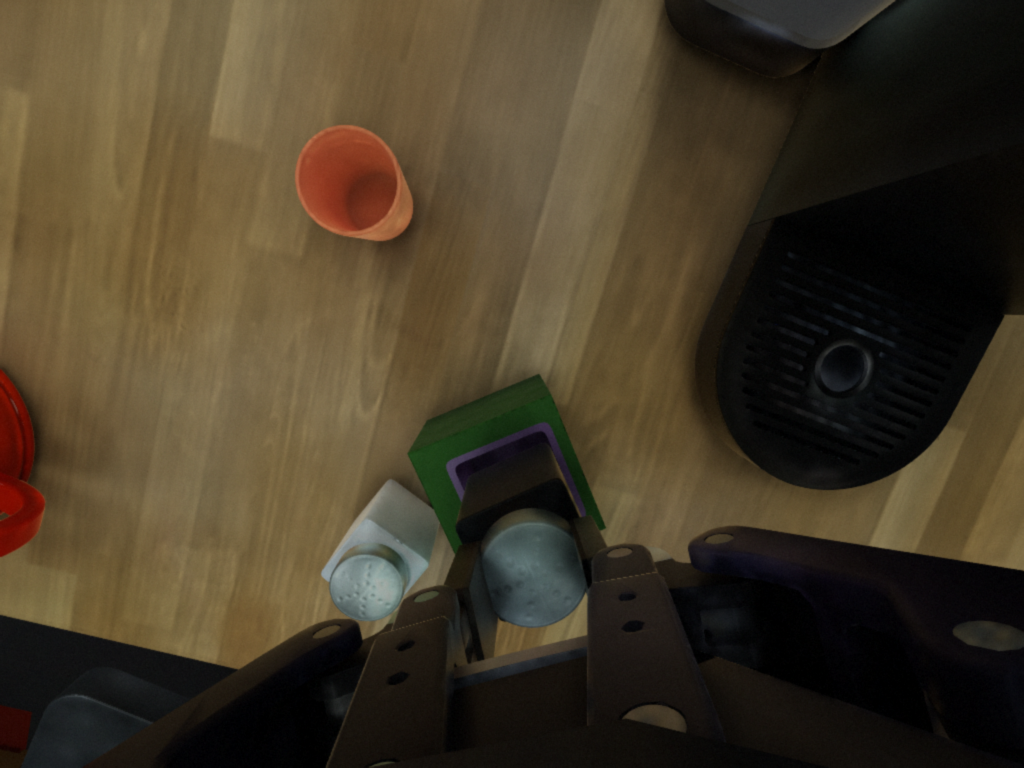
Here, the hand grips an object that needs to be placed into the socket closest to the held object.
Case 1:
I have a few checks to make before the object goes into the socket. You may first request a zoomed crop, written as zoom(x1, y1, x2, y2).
zoom(380, 430, 670, 720)
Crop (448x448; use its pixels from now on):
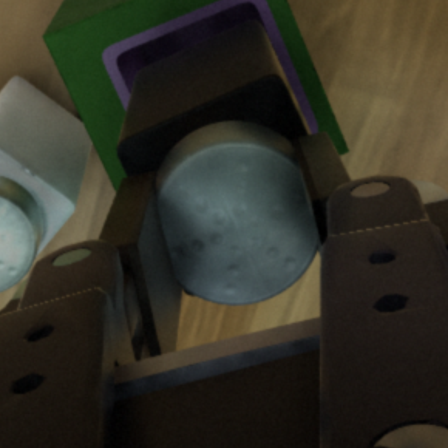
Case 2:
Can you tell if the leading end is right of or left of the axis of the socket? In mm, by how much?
2.7 mm right
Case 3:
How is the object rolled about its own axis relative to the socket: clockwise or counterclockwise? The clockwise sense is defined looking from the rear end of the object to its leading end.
counterclockwise
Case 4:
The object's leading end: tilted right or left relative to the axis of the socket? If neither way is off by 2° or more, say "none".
none
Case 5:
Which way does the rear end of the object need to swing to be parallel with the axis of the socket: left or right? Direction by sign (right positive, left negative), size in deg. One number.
0.5
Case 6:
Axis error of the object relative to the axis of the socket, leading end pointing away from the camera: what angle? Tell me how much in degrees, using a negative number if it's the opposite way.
3.7
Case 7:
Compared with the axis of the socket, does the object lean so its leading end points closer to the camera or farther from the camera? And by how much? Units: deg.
3.7° farther
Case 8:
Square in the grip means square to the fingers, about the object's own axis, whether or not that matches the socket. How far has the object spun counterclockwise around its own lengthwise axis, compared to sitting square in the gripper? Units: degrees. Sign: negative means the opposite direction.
11.0
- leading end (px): (222, 103)
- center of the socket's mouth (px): (211, 93)
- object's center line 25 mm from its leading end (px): (227, 139)
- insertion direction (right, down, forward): [-0.03, -0.16, 0.99]
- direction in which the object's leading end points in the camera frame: [-0.01, -0.10, 0.99]
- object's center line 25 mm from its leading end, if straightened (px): (228, 146)
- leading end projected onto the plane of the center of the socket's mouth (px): (221, 92)
